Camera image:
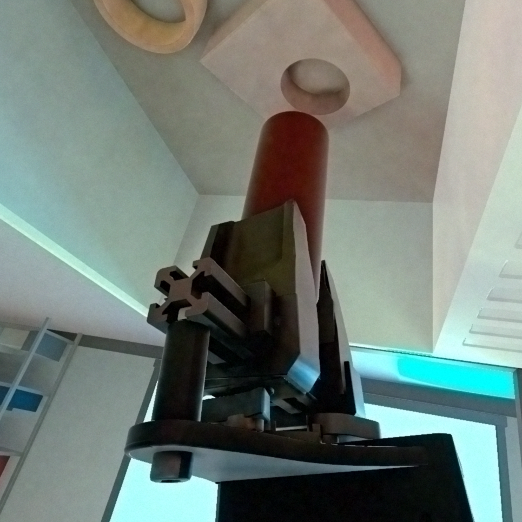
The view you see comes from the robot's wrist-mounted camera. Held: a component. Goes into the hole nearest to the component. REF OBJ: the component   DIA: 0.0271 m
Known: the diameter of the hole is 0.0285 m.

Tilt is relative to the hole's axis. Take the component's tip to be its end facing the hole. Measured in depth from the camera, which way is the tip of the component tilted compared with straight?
Away from the camera
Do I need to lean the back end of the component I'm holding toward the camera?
No.
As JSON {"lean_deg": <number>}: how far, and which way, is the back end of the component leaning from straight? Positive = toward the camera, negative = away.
{"lean_deg": 6}
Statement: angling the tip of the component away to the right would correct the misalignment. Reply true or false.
true
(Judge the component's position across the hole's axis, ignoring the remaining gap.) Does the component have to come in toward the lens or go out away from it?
in
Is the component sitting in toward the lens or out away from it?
out
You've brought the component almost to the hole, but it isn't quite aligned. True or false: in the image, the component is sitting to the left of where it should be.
True
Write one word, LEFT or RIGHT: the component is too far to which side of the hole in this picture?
LEFT
